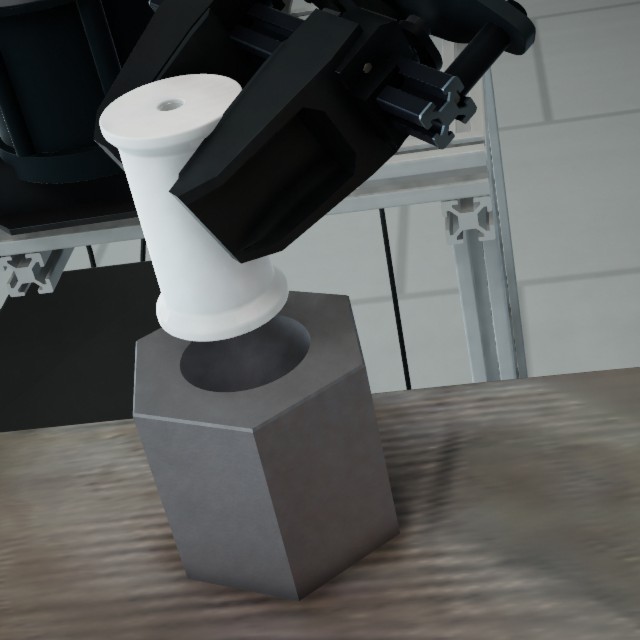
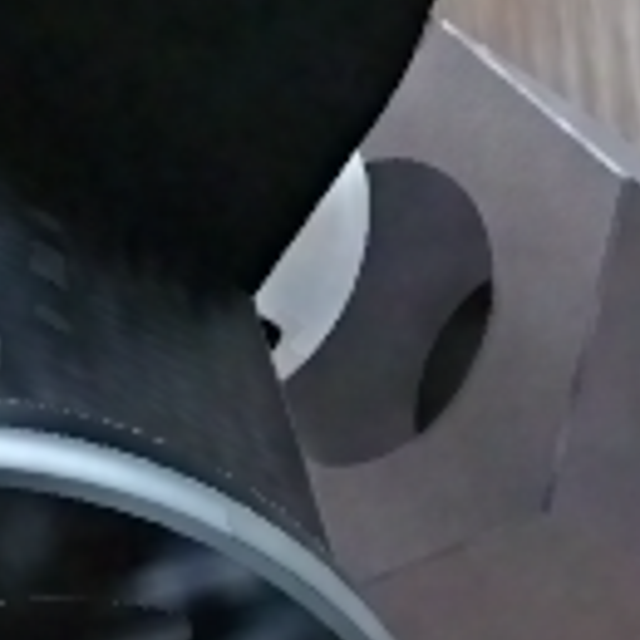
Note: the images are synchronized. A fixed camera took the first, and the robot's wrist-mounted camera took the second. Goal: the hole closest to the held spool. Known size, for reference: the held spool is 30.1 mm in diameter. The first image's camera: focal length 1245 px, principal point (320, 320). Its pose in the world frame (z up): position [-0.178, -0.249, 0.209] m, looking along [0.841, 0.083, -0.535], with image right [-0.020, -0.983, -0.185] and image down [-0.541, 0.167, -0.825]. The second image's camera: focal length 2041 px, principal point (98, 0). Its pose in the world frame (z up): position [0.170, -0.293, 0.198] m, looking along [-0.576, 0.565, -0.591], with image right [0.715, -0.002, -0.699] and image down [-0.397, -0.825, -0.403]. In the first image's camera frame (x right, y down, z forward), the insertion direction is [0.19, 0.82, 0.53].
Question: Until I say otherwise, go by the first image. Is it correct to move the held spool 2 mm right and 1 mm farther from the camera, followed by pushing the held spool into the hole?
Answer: Yes. It's already straight, so go ahead.
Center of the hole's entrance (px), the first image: (244, 351)
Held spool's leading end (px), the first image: (223, 303)
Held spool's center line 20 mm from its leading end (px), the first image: (203, 226)
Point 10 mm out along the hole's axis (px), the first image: (235, 316)
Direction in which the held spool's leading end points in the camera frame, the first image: [0.18, 0.82, 0.55]
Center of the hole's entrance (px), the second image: (360, 308)
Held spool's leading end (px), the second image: (244, 248)
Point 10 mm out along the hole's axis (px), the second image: (293, 274)
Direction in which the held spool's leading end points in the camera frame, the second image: [0.71, 0.39, 0.59]
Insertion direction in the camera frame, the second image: [0.70, 0.40, 0.59]
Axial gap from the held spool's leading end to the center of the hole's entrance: 15 mm
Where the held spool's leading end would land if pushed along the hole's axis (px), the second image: (345, 299)
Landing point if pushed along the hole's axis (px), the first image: (238, 356)
